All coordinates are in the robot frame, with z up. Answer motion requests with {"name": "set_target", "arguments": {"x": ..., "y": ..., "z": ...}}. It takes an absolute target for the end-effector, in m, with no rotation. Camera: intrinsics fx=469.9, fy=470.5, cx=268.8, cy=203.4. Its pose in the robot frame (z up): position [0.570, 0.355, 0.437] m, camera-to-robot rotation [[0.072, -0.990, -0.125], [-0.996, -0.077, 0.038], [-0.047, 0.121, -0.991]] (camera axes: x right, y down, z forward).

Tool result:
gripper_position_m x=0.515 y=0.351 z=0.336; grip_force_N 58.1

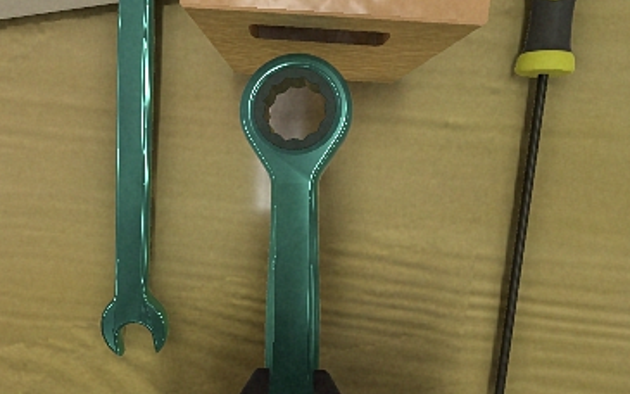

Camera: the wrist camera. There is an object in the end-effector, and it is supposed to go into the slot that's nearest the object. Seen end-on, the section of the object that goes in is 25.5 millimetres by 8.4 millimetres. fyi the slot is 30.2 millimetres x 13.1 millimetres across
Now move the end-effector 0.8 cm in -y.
{"name": "set_target", "arguments": {"x": 0.515, "y": 0.343, "z": 0.336}}
